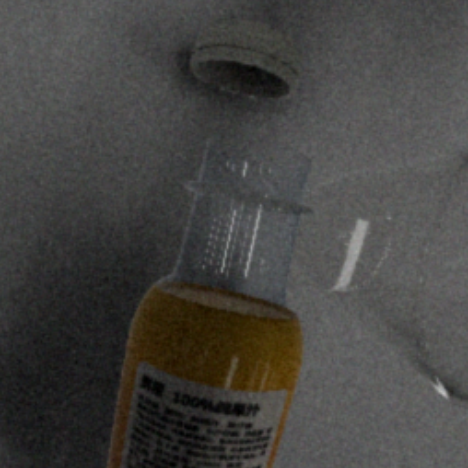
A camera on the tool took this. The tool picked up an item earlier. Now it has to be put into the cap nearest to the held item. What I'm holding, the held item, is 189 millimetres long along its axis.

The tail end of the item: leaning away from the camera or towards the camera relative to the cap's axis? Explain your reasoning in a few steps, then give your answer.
If it were straight, the item would be seen about 81° from end-on
It's seen about 78° from end-on
Its tail end leans 81 - 78 = 3° towards the camera, so its leading end points away from the camera
=> Towards
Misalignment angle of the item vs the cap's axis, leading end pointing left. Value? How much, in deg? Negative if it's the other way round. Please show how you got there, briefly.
Leading end at [259, 152]
50 mm back along its center line: [223, 314]
If it were straight, that would be at [221, 312]
The difference has a component of 1.7 px right
At about 3.3 px/mm, that's 1.7 / 3.3 = 0.5 mm
Its tail end leans asin(0.5 / 50) = 1° that way, so its leading end points left
=> 1
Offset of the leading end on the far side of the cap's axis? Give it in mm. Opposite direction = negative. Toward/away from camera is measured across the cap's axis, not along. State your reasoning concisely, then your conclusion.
Leading end at [259, 152], cap at [242, 80]
Gap along the axis ≈ 26.7 mm
Pushed straight in, it lands at [278, 71]
Its miss has a component of 16.9 px towards the camera
Scale that way ≈ 0.97 px/mm
Offset = 16.9 / 0.97 = 17.4 mm
=> -17.4
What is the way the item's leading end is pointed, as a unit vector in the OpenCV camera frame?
[0.22, -0.98, -0.01]
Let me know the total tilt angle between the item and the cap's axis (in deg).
3 degrees
